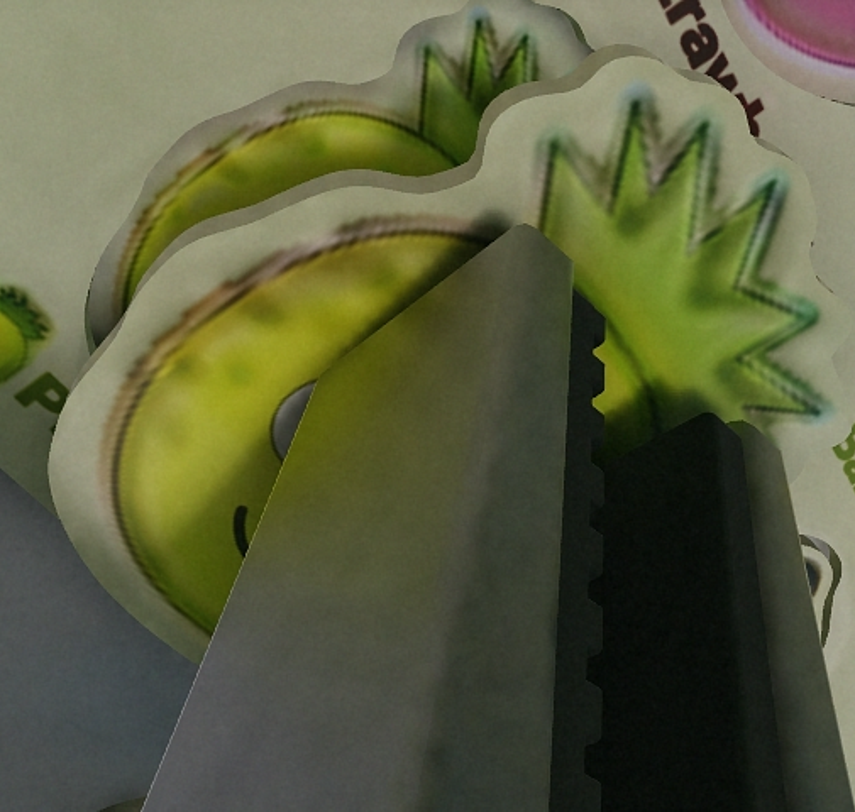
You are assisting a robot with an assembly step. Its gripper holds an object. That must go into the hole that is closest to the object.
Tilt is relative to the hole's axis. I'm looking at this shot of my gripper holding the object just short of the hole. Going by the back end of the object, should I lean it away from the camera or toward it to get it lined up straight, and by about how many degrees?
Toward the camera, 3°
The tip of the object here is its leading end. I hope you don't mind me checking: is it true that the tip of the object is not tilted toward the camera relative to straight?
No
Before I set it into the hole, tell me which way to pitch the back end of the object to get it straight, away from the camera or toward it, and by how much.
Toward the camera by 3°
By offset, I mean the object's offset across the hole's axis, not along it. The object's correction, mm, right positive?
-1 mm
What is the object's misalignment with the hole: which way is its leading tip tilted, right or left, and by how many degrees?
Right, 6 degrees
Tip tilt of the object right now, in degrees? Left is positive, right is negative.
-6°
